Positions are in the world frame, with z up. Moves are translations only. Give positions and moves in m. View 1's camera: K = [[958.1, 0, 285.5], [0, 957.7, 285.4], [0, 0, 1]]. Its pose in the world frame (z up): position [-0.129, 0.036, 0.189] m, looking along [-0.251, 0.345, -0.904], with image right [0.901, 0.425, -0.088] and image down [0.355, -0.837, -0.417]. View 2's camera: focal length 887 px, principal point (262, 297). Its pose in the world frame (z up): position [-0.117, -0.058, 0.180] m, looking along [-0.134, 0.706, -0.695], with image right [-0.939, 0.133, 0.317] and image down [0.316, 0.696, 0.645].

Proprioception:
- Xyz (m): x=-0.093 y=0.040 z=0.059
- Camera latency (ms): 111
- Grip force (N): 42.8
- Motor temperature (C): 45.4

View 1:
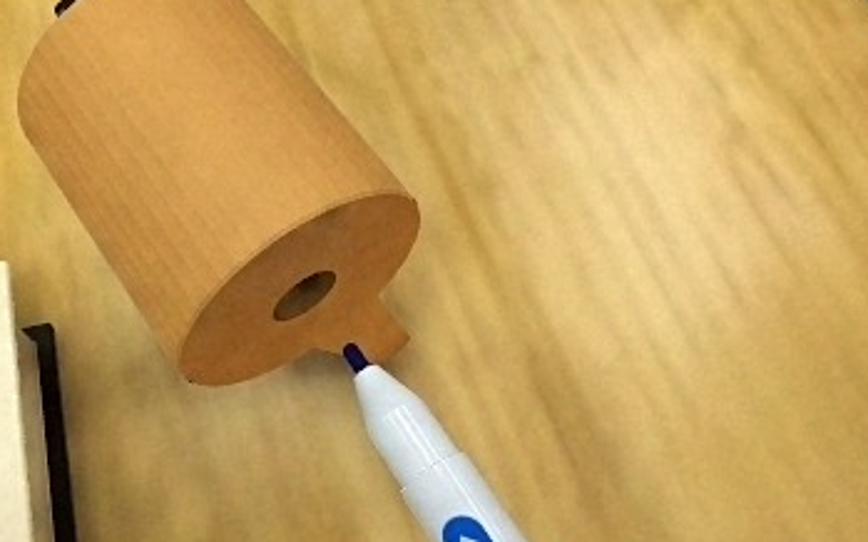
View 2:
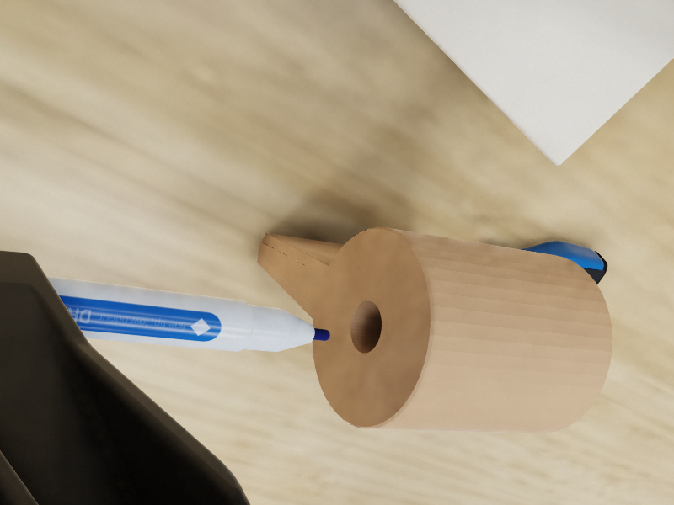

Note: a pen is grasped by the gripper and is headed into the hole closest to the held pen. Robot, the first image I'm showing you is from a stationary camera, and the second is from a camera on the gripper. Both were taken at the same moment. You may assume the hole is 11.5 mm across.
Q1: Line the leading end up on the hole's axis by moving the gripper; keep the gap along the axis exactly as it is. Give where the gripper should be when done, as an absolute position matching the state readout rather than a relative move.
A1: x=-0.093 y=0.040 z=0.055
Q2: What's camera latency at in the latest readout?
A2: 111 ms
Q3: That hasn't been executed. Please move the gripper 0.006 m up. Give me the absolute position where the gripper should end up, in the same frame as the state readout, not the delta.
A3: x=-0.093 y=0.040 z=0.065
